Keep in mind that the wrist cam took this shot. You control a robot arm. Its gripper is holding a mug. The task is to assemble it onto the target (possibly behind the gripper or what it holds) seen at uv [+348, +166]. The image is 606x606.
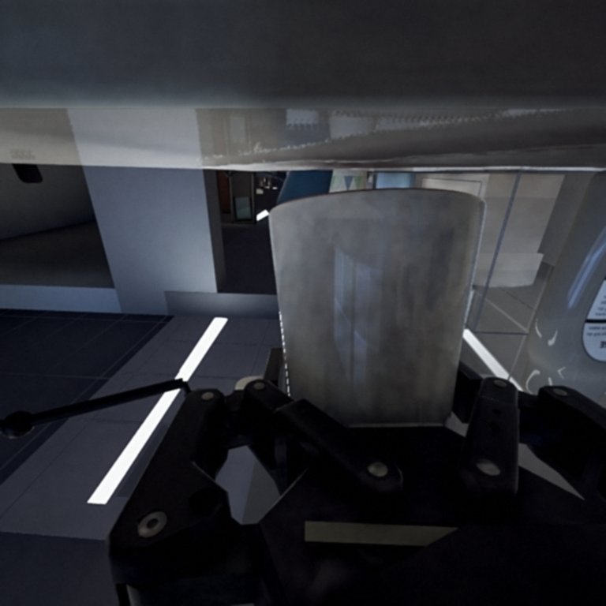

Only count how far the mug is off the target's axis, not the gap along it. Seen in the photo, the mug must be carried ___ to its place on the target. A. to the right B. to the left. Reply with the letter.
B
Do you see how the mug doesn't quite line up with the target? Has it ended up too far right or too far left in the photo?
It's ended up too far right.
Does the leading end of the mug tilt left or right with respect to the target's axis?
left
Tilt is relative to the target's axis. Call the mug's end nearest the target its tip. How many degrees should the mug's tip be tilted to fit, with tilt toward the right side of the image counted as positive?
4°
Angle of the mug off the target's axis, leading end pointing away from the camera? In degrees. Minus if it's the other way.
15
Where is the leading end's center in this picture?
(368,211)
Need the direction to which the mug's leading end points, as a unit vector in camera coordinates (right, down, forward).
[-0.01, -0.99, -0.15]
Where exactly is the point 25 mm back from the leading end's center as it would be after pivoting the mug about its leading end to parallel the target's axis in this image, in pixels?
(363,265)
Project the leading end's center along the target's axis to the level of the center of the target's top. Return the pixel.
(373,166)
